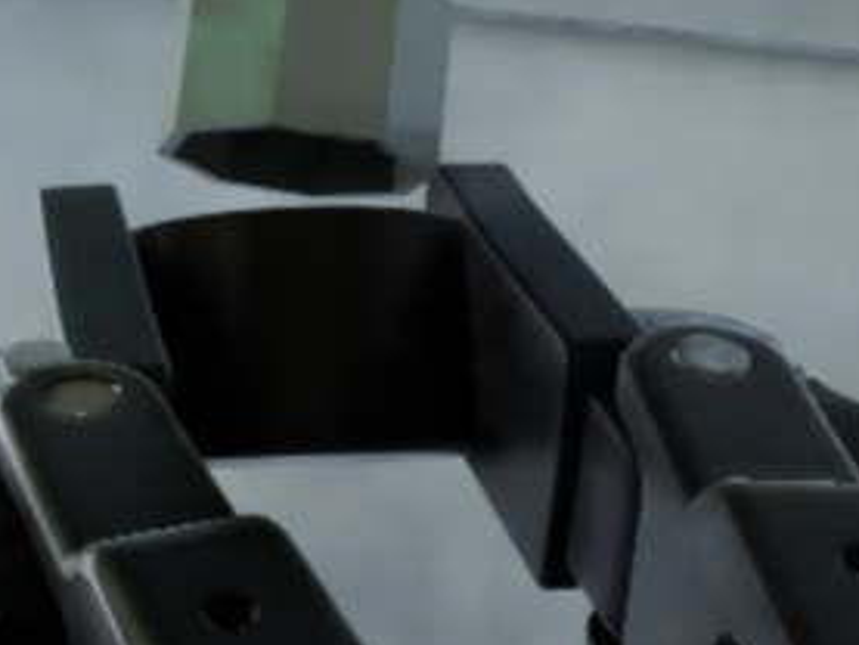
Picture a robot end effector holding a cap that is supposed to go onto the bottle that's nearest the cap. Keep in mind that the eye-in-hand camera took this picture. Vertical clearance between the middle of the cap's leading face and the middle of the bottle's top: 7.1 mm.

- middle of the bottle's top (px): [293, 164]
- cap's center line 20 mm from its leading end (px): [300, 462]
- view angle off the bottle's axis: 76°
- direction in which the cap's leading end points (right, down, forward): [-0.04, -0.98, 0.18]
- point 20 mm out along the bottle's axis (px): [269, 383]
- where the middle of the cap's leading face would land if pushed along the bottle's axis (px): [295, 155]
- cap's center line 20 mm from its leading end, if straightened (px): [262, 459]
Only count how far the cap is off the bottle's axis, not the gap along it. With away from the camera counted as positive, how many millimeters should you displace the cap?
3 mm
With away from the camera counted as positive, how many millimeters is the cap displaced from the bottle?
-3 mm
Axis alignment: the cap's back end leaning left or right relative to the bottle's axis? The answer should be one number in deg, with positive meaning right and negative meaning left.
9
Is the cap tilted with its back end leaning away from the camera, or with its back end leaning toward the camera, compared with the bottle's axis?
away
